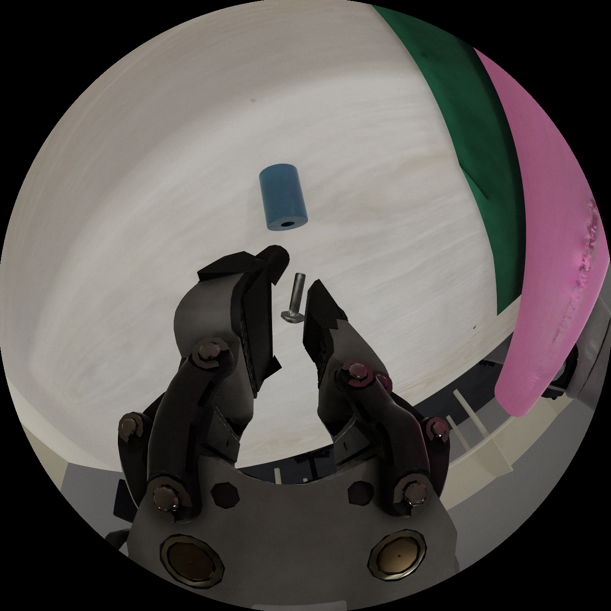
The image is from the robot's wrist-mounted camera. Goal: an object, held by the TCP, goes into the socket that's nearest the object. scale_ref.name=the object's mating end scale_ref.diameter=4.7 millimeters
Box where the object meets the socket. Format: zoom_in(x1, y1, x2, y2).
zoom_in(210, 200, 380, 370)
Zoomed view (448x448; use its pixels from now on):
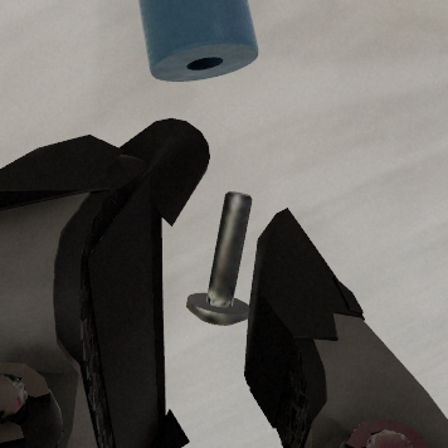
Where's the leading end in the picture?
(239, 193)
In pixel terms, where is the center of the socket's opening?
(204, 63)
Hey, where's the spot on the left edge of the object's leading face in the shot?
(225, 191)
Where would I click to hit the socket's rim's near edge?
(203, 58)
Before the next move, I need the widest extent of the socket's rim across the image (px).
37 px
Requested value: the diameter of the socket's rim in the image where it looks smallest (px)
11 px
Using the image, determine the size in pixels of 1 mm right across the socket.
5.7
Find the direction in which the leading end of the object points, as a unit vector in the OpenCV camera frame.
[0.19, -0.95, -0.24]
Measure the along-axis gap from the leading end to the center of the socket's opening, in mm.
23.8 mm
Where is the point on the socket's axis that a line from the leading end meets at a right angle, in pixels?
(230, 195)
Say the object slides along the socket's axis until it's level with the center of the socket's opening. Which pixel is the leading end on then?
(214, 63)
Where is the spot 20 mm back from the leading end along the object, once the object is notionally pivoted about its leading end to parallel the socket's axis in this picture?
(261, 307)
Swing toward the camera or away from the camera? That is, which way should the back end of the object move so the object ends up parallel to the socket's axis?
toward
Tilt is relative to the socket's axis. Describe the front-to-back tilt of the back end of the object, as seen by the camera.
Leaning away from the camera
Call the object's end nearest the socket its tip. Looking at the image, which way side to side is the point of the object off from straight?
Right
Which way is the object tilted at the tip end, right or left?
Right
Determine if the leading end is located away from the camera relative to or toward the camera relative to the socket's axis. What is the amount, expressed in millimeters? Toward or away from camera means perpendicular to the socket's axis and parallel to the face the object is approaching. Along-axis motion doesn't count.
away, 0.6 mm
